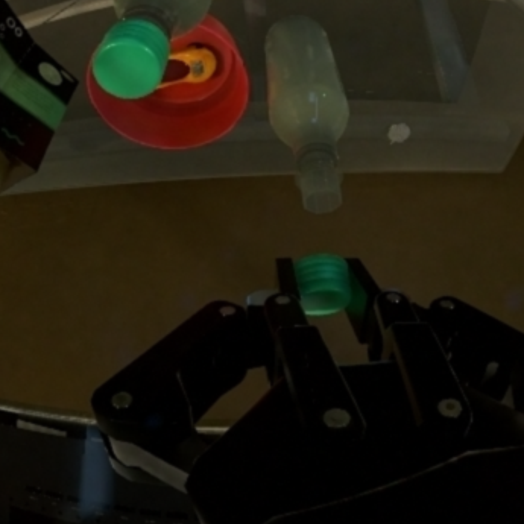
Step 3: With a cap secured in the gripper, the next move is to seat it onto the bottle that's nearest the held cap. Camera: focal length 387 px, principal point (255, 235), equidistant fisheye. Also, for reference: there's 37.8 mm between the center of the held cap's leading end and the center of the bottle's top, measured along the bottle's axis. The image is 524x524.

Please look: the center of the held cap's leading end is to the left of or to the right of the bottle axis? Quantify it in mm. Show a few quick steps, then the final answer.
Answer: Leading end at (318, 268), bottle at (322, 201)
Gap along the axis ≈ 37.8 mm
Pushed straight on, it lands at (311, 199)
Its miss has a component of 11.2 px to the left
Scale that way ≈ 2.04 px/mm
Offset = 11.2 / 2.04 = 5.5 mm
Answer: 5.5 mm left
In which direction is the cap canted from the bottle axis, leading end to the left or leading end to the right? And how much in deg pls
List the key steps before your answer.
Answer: Leading end at (318, 268)
10 mm back along its center line: (320, 289)
If it were straight, that would be at (320, 289)
The difference has a component of 0.2 px to the right
At about 2.37 px/mm, that's 0.2 / 2.37 = 0.1 mm
Its back end leans asin(0.1 / 10) = 1° that way, so its leading end points to the left
Answer: 1° left
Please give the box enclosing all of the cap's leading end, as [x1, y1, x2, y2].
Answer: [288, 252, 348, 282]
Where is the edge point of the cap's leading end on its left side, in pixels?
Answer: (288, 272)
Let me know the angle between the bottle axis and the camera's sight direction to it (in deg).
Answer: 53
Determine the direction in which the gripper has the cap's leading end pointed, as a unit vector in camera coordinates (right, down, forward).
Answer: [-0.01, -0.82, 0.57]
